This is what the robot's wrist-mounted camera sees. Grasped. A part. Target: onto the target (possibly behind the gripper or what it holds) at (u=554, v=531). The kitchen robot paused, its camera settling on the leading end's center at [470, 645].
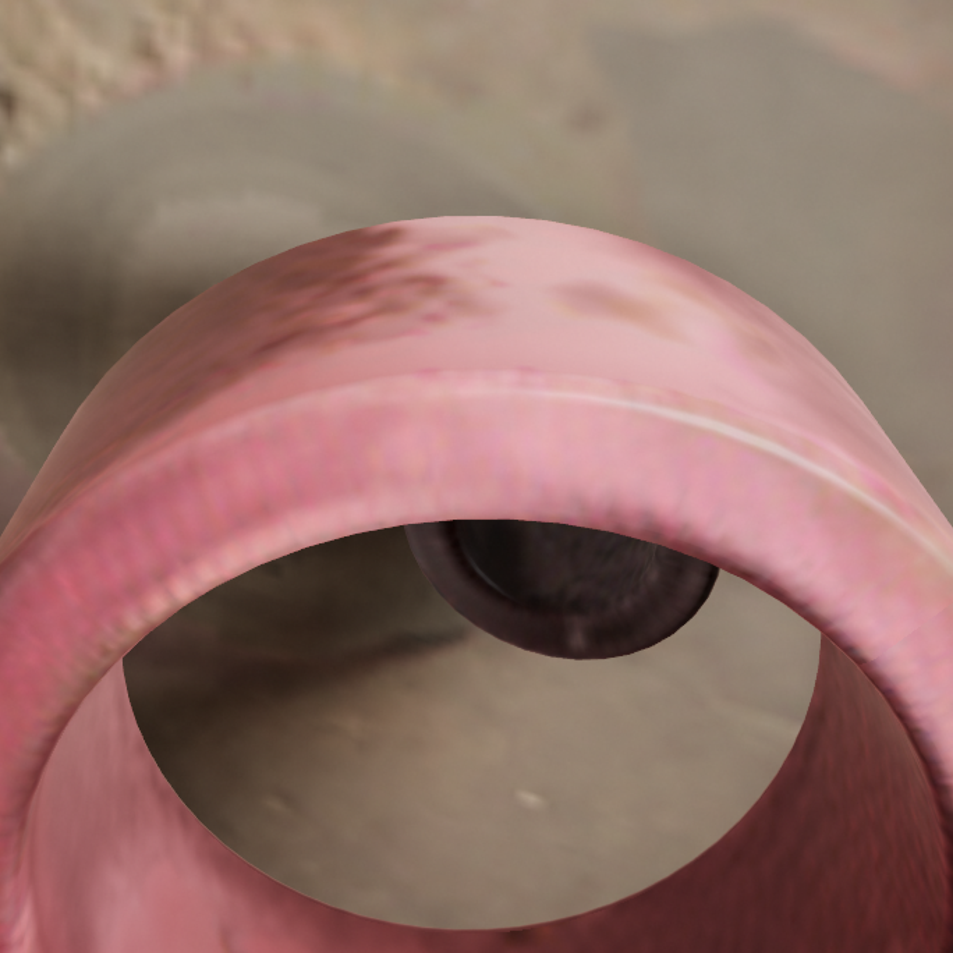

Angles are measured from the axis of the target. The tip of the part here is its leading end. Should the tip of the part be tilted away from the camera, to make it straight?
No
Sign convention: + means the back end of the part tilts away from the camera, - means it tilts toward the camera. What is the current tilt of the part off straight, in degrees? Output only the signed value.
-11
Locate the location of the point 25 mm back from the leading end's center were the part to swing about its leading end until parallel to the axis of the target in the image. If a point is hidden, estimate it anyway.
[367, 913]
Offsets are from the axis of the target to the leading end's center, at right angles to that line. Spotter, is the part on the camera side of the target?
No
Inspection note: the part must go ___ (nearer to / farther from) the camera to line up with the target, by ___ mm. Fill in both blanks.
Nearer to, 3.5 mm
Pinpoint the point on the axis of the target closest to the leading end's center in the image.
[521, 628]
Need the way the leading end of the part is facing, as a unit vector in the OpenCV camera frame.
[0.00, -0.30, 0.95]
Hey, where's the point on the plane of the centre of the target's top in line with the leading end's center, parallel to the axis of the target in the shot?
[507, 548]
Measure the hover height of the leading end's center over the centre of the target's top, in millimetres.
12.6 mm
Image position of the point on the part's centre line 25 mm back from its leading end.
[480, 890]
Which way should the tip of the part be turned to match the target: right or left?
Right
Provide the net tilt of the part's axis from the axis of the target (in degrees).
17°
